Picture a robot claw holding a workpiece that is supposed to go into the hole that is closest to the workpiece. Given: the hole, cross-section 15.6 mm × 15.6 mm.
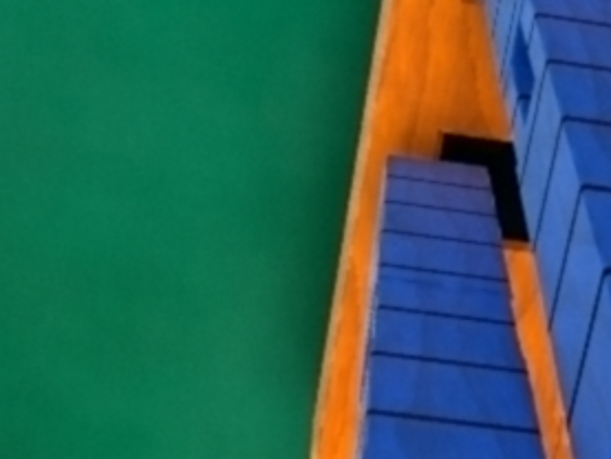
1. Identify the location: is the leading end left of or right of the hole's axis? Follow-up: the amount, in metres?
Left, 0.0085 m

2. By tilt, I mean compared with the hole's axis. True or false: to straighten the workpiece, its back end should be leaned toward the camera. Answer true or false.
false

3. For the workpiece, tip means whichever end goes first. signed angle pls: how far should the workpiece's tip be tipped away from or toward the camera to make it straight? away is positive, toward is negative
-13°

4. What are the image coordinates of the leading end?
(430, 208)

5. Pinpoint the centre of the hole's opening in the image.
(489, 191)

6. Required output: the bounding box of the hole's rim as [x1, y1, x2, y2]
[422, 131, 556, 249]

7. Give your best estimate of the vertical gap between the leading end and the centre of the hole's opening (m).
0.0044 m

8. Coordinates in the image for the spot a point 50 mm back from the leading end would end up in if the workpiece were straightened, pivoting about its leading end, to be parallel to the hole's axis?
(444, 409)
